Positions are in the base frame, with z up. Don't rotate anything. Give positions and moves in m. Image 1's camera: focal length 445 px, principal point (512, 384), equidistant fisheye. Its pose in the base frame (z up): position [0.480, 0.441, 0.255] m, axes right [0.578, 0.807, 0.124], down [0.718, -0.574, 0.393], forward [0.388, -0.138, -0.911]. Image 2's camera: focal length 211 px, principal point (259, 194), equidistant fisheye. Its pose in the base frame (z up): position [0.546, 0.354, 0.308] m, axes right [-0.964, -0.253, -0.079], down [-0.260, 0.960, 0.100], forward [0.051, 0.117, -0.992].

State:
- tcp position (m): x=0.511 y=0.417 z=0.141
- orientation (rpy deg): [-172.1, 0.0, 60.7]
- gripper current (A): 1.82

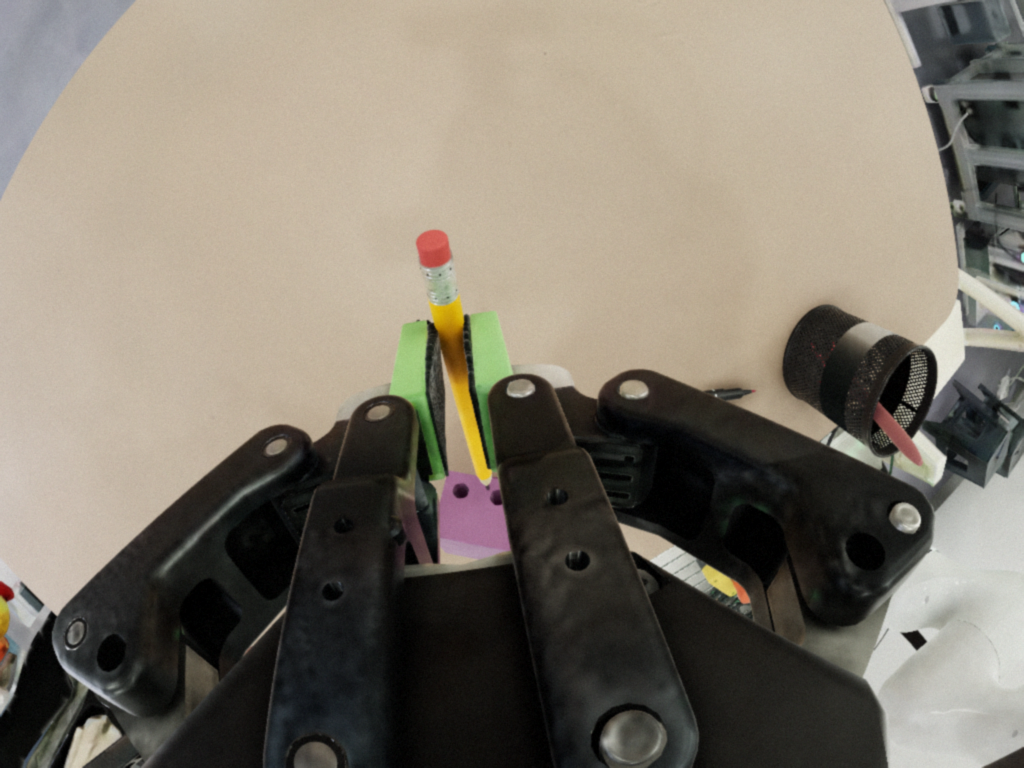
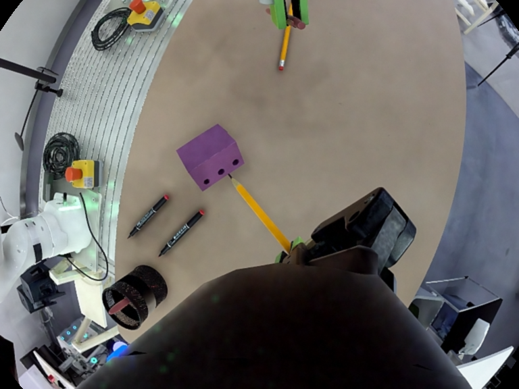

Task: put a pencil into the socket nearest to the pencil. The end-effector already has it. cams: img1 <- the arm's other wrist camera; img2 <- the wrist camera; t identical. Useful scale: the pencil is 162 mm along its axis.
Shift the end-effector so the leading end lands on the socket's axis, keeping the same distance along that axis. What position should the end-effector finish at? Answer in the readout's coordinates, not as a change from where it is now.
x=0.514 y=0.420 z=0.143
